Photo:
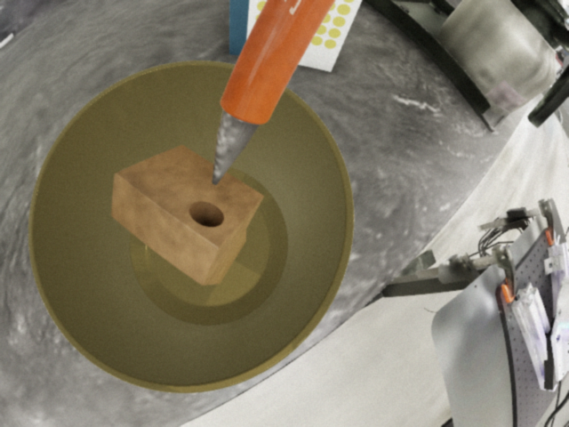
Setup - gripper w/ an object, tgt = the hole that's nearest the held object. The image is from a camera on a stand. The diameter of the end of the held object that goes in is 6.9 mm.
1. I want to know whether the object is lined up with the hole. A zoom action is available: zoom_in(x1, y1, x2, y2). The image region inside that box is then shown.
zoom_in(30, 80, 270, 320)
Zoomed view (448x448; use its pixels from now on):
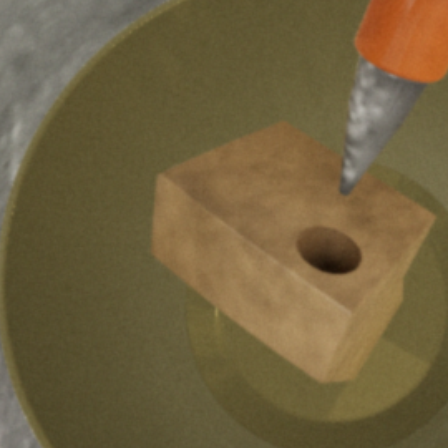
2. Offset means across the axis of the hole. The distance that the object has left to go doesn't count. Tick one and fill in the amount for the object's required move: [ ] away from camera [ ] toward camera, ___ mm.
Away from camera, 5 mm
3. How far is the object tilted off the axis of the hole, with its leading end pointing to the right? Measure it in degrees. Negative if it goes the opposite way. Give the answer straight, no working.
1
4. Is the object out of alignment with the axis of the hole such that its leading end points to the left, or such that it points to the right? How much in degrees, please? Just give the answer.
Right, 1°
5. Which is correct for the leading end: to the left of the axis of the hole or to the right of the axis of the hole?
Left
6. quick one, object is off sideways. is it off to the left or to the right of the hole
to the left
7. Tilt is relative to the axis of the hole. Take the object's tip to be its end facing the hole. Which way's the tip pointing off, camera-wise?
Away from the camera.
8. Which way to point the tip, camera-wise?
Toward the camera.
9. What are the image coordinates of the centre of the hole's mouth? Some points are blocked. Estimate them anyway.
(329, 249)
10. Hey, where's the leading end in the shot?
(343, 193)
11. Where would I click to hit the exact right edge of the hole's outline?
(361, 261)
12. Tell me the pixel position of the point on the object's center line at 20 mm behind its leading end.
(391, 74)
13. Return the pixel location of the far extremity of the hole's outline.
(336, 229)
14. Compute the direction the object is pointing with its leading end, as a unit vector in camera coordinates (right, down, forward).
[-0.44, 0.68, 0.59]
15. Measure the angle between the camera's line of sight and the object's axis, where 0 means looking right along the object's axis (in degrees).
53°
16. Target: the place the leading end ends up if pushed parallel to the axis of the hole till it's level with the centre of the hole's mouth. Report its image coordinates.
(316, 265)
